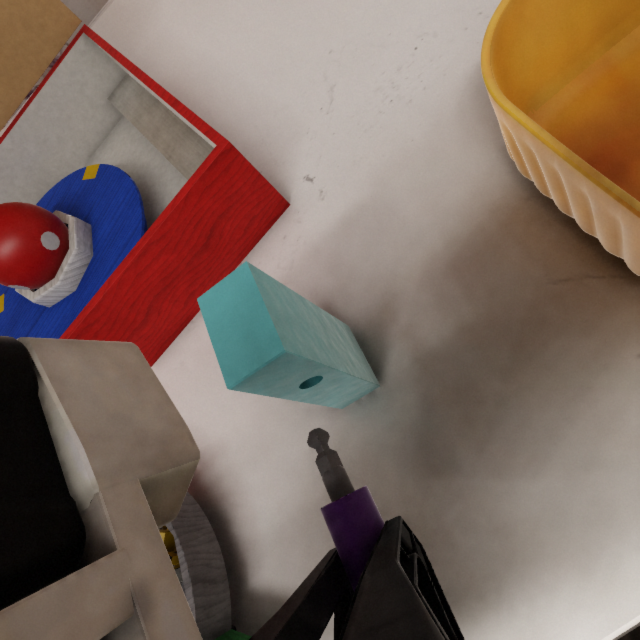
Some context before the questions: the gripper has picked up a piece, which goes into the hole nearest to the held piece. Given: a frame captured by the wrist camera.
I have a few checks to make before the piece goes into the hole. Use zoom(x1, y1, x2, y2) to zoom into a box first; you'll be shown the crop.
zoom(240, 340, 410, 510)
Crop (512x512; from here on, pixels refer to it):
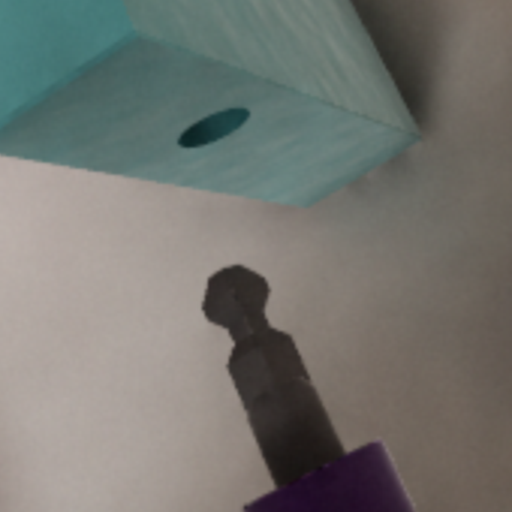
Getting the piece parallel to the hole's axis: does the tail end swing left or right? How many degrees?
0°
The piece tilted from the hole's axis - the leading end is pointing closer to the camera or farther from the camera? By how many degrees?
closer, 3°
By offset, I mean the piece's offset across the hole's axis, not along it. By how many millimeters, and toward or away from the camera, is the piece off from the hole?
8 mm toward the camera.
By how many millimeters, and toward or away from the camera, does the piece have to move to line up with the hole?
8 mm away from the camera.
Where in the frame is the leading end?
(223, 270)
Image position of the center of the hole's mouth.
(214, 128)
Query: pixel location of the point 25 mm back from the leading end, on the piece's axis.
(311, 471)
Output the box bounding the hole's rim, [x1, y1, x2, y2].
[178, 107, 249, 147]
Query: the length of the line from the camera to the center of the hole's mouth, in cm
17.0 cm
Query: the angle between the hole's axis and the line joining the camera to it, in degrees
71°
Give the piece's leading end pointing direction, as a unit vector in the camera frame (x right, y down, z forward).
[-0.41, -0.82, 0.39]
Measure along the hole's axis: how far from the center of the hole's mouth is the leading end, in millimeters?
20 mm
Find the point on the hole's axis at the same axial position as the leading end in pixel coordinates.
(274, 263)
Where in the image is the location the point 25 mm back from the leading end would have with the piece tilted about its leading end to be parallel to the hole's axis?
(309, 472)
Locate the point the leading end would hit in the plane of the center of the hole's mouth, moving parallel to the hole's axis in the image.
(162, 127)
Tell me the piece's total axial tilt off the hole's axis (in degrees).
3°
